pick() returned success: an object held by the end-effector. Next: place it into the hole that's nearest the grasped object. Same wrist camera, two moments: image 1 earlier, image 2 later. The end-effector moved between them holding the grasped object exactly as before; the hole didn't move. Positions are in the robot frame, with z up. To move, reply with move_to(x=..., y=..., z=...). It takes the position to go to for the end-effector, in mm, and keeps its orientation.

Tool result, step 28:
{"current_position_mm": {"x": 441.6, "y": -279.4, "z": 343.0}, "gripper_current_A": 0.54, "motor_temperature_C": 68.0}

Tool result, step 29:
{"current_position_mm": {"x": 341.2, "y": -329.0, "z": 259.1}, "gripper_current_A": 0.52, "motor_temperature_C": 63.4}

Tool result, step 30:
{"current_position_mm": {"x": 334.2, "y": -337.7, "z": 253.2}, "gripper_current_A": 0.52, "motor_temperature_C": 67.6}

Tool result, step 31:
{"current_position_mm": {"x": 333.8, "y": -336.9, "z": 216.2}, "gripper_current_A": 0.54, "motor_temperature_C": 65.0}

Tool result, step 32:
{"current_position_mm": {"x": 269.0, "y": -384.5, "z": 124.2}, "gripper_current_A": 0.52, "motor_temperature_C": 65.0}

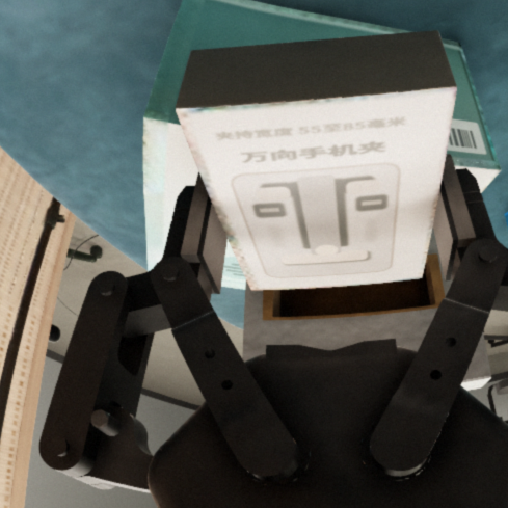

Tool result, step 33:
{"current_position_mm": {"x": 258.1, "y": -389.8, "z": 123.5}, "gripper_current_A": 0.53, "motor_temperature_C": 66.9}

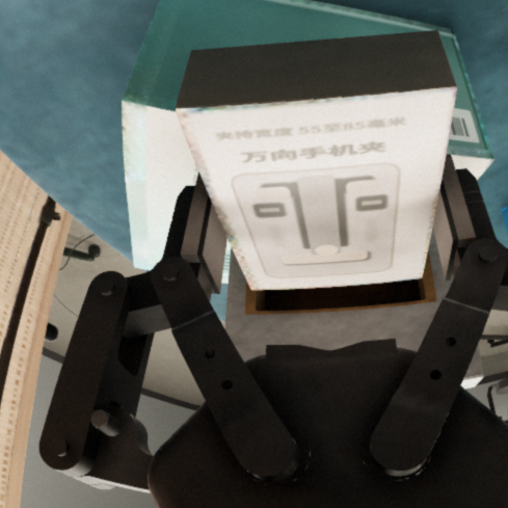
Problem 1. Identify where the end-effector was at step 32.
{"x": 269.0, "y": -384.5, "z": 124.2}
